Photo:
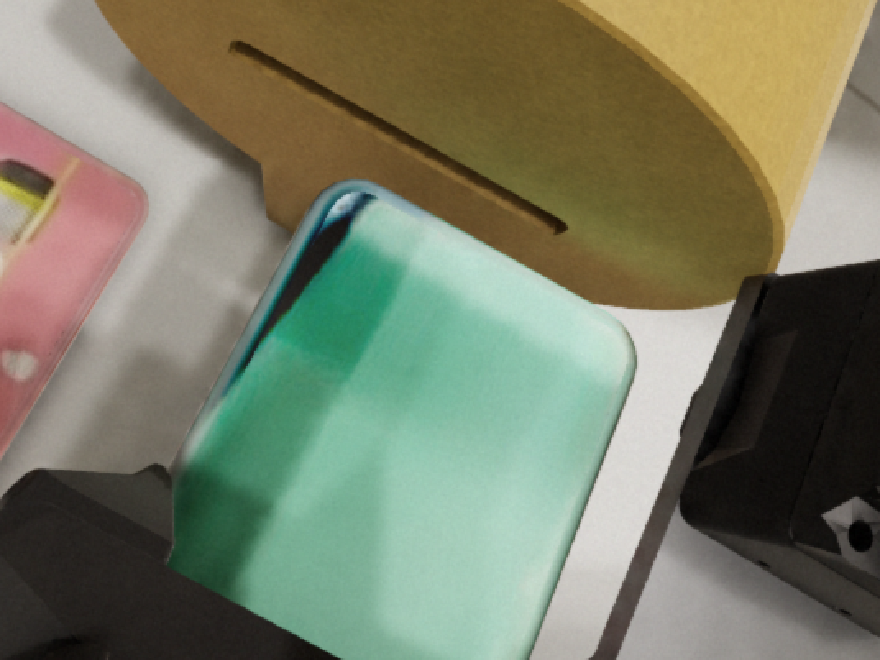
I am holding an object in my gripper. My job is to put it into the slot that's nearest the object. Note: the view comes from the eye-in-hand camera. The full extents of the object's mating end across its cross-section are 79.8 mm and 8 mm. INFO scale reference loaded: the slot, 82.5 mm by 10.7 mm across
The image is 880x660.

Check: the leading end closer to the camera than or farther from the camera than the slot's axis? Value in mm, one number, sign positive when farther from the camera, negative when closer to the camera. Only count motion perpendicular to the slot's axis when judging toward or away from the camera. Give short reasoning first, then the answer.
Leading end at [492, 250], slot at [400, 139]
Gap along the axis ≈ 10.1 mm
Pushed straight in, it lands at [510, 210]
Its miss has a component of 16.4 px farther from the camera
Scale that way ≈ 1.58 px/mm
Offset = 16.4 / 1.58 = 10.4 mm
Final answer: 10.4
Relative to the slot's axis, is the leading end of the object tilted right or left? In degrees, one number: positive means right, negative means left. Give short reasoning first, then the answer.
Leading end at [492, 250]
50 mm back along its center line: [396, 461]
If it were straight, that would be at [393, 461]
The difference has a component of 1.1 px right
At about 4.97 px/mm, that's 1.1 / 4.97 = 0.2 mm
Its rear end leans asin(0.2 / 50) = 0° that way
Final answer: 0
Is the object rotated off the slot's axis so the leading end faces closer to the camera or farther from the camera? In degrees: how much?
farther, 4 degrees
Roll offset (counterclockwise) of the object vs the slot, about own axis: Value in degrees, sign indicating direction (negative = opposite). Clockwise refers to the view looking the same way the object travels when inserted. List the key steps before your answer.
Across its leading end, its midline runs from [356, 174] to [624, 324]
Matched to the slot, that would run from [357, 173] to [623, 324]
So it's rolled about 1° counterclockwise
Final answer: 1
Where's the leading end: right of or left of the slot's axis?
right
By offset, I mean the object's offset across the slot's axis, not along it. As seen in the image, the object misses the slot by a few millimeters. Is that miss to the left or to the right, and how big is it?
To the right, 28.3 mm
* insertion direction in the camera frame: [0.45, -0.86, 0.26]
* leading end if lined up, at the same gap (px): [379, 179]
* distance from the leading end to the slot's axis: 30.2 mm
